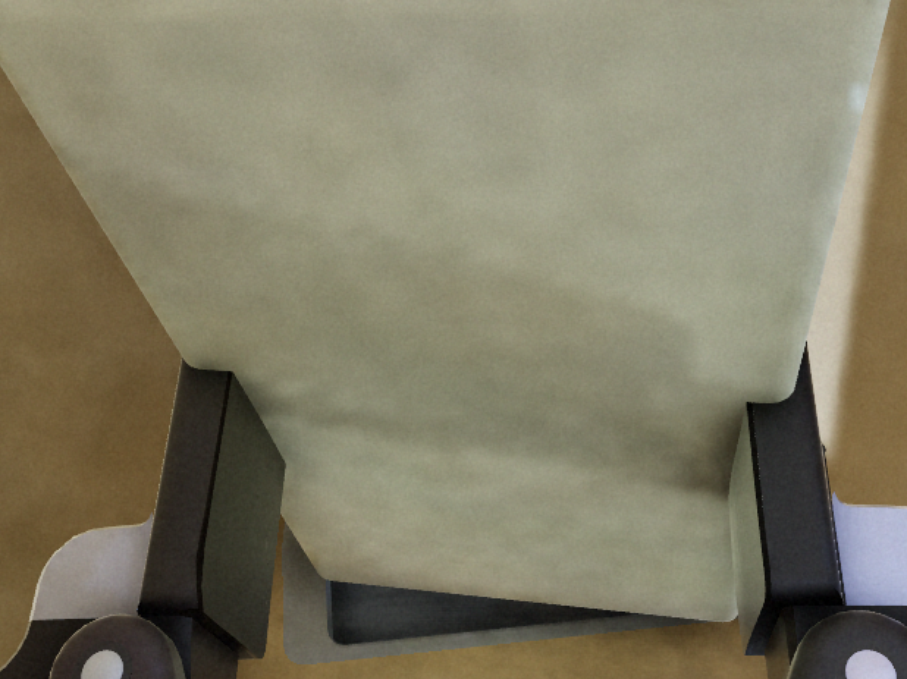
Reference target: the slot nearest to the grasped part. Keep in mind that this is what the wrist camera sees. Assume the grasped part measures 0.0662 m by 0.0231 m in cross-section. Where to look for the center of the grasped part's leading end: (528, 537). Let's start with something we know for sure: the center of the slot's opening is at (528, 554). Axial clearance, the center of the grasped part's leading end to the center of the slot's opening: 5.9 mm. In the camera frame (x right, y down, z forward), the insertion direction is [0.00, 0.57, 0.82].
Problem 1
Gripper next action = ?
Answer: Swing the grasped part's back end 8° right and 2° farther from the camera, pivoting on its leading end. Turn it 15° counterclockwise, as seen from its back end. Then push it straight in.
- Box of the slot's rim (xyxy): [322, 471, 746, 646]
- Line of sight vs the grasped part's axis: 24°
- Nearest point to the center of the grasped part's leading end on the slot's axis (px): (531, 539)
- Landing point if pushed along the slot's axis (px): (526, 552)
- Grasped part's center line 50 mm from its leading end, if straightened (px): (553, 362)
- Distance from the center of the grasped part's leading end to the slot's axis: 0.5 mm
